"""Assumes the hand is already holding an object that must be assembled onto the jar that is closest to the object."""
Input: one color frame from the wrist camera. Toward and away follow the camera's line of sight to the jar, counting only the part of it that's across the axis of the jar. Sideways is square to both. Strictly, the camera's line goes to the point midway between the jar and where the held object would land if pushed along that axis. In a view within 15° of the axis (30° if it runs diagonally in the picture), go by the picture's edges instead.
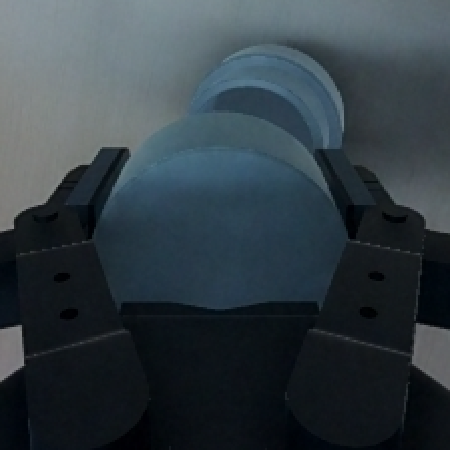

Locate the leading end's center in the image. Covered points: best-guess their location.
[221, 216]
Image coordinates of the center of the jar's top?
[250, 149]
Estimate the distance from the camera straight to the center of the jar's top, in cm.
16.8 cm
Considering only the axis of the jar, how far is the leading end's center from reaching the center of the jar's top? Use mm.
32 mm
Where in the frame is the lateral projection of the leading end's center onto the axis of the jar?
[223, 194]
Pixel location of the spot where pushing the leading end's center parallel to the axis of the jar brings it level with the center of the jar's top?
[248, 167]
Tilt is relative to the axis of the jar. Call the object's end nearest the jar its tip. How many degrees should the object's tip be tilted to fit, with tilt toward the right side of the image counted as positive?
13°
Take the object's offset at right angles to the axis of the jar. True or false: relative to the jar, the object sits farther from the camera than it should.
True
